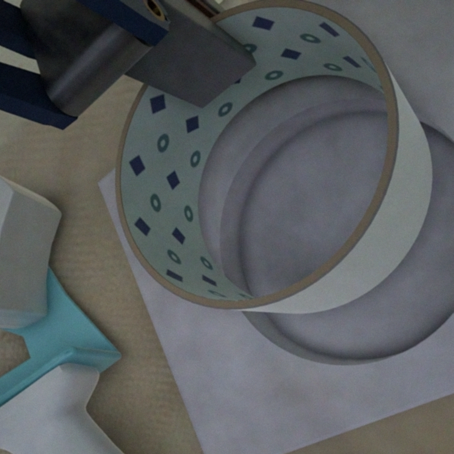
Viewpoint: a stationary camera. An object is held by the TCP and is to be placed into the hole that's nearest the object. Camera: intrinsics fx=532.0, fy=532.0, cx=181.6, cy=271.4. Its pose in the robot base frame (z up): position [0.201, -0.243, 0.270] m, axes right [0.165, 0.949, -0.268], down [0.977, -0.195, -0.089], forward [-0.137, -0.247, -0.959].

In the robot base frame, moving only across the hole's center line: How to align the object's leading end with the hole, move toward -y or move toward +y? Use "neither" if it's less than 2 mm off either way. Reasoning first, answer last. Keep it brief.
Move toward the bottom of the picture ≈ 9.8 mm, along [0.85, -0.49, -0.18]
Move further from the camera ≈ -13.6 mm, along [-0.52, -0.80, -0.30]
y: 9.8 × -0.49 + -13.6 × -0.8 = 6.1 mm
Final answer: +y

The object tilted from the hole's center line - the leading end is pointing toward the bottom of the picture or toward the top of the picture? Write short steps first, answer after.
Leading end at (297, 190)
30 mm back along its center line: (257, 167)
If it were straight, that would be at (254, 175)
The difference has a component of 8.4 px toward the top of the picture
At about 3.64 px/mm, that's 8.4 / 3.64 = 2.3 mm
Its rear end leans asin(2.3 / 30) = 4° that way, so its leading end points toward the bottom of the picture
Final answer: down

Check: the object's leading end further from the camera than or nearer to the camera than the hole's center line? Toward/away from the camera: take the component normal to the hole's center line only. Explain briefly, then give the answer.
Leading end at (297, 190), hole at (333, 232)
Gap along the axis ≈ 6.4 mm
Pushed straight in, it lands at (305, 193)
Its miss has a component of 38.8 px further from the camera
Scale that way ≈ 2.86 px/mm
Offset = 38.8 / 2.86 = 13.6 mm
Final answer: further

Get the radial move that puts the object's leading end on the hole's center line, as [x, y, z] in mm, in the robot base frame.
[15.5, 6.1, 2.3]

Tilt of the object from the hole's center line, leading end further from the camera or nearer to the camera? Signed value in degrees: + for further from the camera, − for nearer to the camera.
0

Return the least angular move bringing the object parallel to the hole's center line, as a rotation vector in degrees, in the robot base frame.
[2, 3, 1]

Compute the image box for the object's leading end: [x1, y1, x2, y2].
[193, 68, 432, 313]

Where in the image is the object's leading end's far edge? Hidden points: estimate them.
(200, 163)

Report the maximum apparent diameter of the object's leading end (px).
257

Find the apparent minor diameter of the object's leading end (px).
226

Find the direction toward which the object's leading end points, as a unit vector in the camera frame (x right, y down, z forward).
[0.55, 0.09, 0.83]

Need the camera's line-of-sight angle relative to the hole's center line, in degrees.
20
